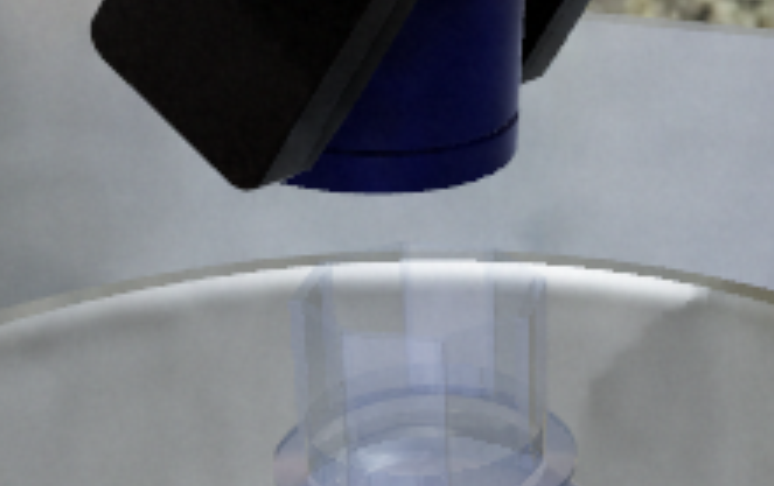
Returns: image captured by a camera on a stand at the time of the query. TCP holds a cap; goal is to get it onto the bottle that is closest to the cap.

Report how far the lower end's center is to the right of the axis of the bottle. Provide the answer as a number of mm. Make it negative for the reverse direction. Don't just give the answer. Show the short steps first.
Lower end at (362, 134), bottle at (420, 287)
Gap along the axis ≈ 14.4 mm
Pushed straight on, it lands at (368, 260)
Its miss has a component of 51.7 px to the left
Scale that way ≈ 9.84 px/mm
Offset = 51.7 / 9.84 = 5.3 mm
Final answer: -5.3
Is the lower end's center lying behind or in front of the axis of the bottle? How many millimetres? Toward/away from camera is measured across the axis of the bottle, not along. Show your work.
Lower end at (362, 134), bottle at (420, 287)
Gap along the axis ≈ 14.4 mm
Pushed straight on, it lands at (368, 260)
Its miss has a component of 28.8 px away from the viewer
Scale that way ≈ 3.86 px/mm
Offset = 28.8 / 3.86 = 7.5 mm
Final answer: 7.5 mm behind
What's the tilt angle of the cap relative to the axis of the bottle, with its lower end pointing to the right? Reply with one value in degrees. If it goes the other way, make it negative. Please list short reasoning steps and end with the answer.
Lower end at (362, 134)
10 mm back along its center line: (364, 42)
If it were straight, that would be at (358, 41)
The difference has a component of 6.2 px to the right
At about 10.31 px/mm, that's 6.2 / 10.31 = 0.6 mm
Its rear end leans asin(0.6 / 10) = 3° that way, so its lower end points to the left
Final answer: -3
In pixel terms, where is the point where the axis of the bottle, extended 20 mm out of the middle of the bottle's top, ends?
(415, 106)
